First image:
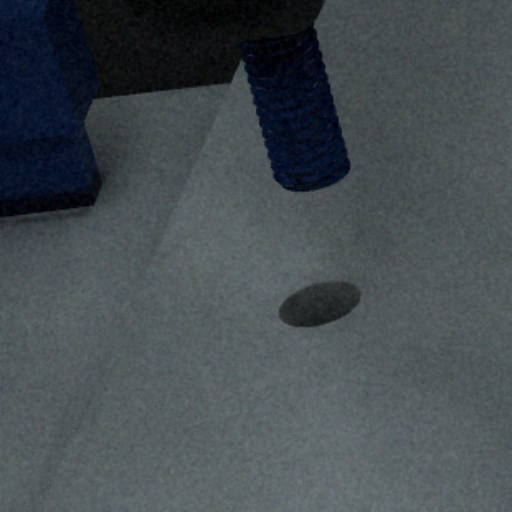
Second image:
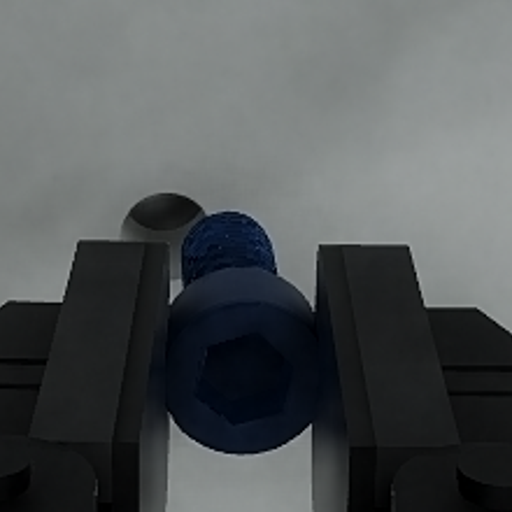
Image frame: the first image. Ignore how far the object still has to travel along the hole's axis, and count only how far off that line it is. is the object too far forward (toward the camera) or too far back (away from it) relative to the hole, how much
too far forward, 6 mm

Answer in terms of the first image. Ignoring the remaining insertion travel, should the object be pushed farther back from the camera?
Yes.

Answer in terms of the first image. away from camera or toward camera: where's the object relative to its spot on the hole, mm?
toward camera, 6 mm

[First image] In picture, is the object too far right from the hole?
Yes

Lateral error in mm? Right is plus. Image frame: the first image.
3 mm

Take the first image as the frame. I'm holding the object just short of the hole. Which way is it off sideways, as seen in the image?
Right.
